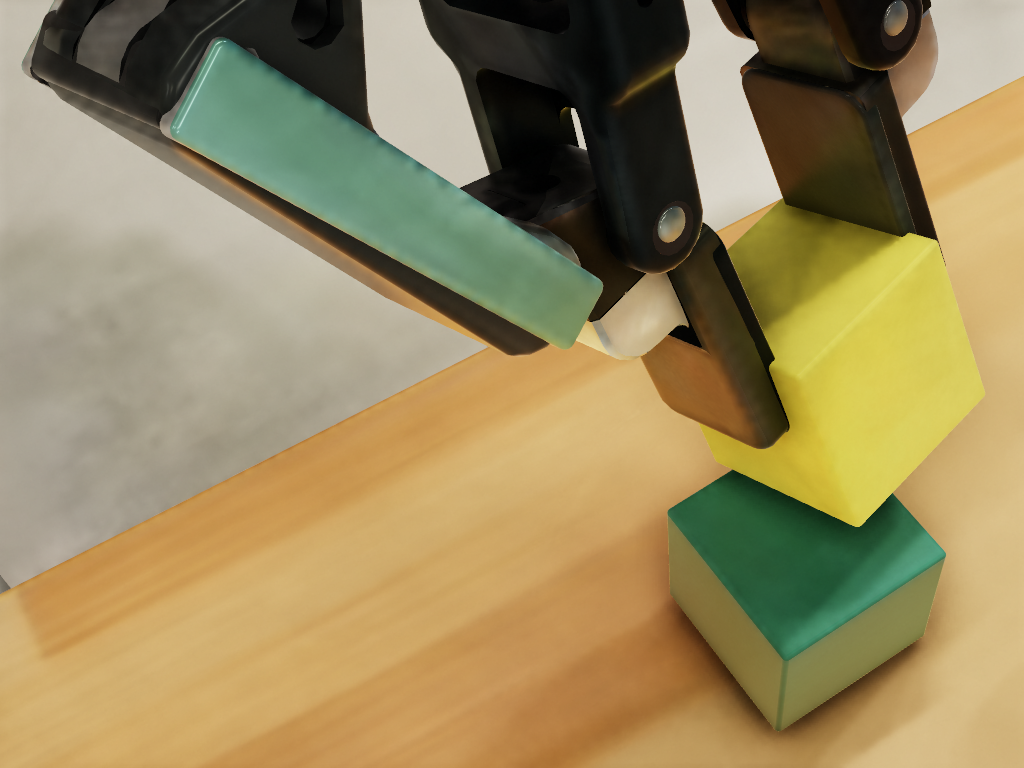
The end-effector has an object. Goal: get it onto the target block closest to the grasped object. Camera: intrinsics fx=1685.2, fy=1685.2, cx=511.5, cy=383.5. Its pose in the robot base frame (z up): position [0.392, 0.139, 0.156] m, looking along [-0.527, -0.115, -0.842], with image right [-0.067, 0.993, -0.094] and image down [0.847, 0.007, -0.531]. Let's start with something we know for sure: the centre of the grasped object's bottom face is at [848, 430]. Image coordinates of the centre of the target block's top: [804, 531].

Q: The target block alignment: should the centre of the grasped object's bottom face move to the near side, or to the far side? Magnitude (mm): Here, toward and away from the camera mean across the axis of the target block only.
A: near side, 13.6 mm

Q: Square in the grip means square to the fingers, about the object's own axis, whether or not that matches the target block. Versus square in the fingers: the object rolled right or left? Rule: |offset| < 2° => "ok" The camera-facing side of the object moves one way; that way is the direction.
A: ok

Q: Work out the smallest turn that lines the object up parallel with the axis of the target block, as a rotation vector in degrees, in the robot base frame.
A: [-19, 16, 0]

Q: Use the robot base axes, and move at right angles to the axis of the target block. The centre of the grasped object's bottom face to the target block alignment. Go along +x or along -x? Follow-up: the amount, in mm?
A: +x, 12.8 mm

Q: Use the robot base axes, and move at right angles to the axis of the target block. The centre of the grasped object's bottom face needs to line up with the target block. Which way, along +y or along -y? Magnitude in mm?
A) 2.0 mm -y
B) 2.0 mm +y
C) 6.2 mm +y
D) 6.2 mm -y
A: D

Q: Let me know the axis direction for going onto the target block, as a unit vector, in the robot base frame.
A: [0.00, 0.00, -1.00]

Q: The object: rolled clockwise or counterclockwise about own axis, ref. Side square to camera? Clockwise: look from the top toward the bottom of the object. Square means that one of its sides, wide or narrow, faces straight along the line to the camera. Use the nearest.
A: counterclockwise

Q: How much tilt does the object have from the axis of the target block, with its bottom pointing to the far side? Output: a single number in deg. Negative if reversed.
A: -14

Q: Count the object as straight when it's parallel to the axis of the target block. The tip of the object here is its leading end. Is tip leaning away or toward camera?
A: toward

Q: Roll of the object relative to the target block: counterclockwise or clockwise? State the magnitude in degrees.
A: counterclockwise, 13°
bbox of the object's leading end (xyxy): [714, 341, 988, 530]
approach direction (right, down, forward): [0.09, 0.53, 0.84]
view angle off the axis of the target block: 27°
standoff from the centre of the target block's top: 7.5 mm
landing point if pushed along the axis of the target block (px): [844, 455]
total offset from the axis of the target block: 14.2 mm
